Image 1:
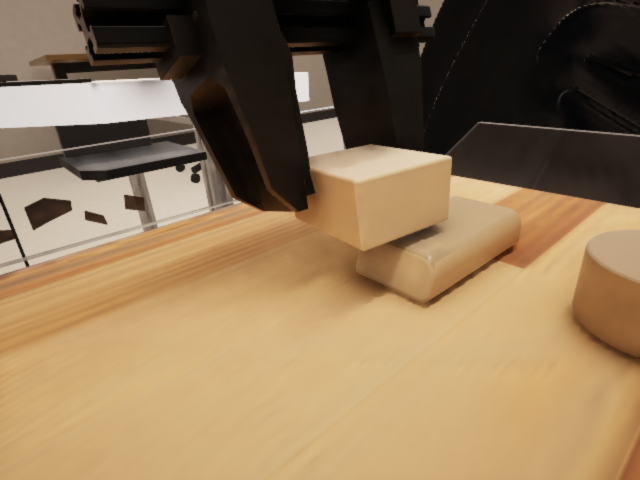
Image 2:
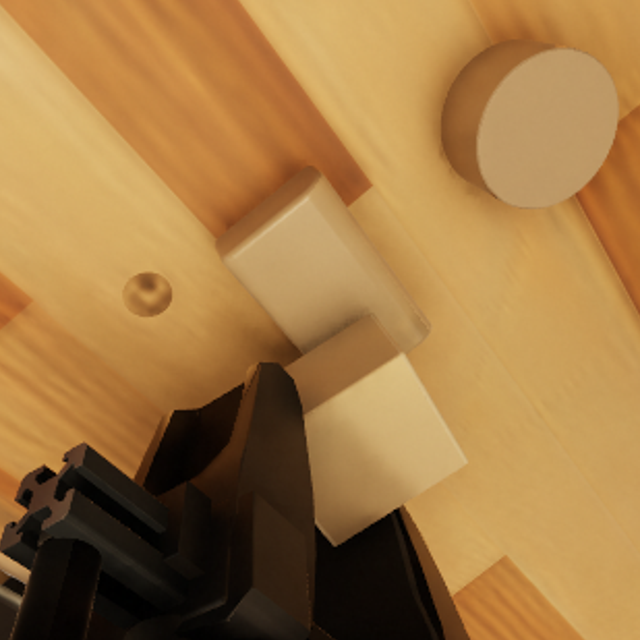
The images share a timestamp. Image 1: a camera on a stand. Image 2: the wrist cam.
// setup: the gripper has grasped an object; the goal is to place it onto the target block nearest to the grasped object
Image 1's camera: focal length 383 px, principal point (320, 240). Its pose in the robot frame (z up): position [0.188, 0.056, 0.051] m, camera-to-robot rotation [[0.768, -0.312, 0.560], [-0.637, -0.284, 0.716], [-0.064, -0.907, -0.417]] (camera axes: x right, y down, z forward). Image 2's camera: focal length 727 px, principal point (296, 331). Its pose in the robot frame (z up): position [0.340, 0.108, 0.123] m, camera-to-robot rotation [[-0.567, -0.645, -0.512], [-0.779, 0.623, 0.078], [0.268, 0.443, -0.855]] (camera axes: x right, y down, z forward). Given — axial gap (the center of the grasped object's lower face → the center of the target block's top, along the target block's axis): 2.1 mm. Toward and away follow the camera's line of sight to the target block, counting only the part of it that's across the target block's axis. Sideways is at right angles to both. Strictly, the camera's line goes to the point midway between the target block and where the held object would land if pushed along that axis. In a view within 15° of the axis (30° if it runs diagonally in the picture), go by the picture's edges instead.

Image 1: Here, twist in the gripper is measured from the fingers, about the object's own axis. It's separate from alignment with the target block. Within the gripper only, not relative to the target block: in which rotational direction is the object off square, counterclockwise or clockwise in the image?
Clockwise
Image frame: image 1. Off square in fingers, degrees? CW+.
+6°
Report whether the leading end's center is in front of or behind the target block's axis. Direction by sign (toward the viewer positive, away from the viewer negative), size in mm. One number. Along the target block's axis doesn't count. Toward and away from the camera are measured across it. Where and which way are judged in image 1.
6
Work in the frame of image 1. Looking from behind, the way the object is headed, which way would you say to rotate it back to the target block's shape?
Counterclockwise.
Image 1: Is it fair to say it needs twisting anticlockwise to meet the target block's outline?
Yes
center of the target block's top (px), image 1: (444, 219)
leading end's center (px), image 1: (368, 219)
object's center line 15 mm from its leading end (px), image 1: (366, 162)
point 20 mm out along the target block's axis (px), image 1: (450, 144)
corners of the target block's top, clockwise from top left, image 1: (363, 232), (452, 193), (519, 208), (432, 257)
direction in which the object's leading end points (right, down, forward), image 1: [0.07, 0.92, 0.40]
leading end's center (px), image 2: (338, 404)
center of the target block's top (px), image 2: (334, 302)
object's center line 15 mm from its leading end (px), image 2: (363, 451)
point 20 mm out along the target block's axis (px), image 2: (375, 354)
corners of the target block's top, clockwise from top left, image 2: (220, 261), (318, 181), (433, 337), (348, 404)
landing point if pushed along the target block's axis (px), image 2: (334, 398)
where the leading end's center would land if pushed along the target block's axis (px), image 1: (368, 227)
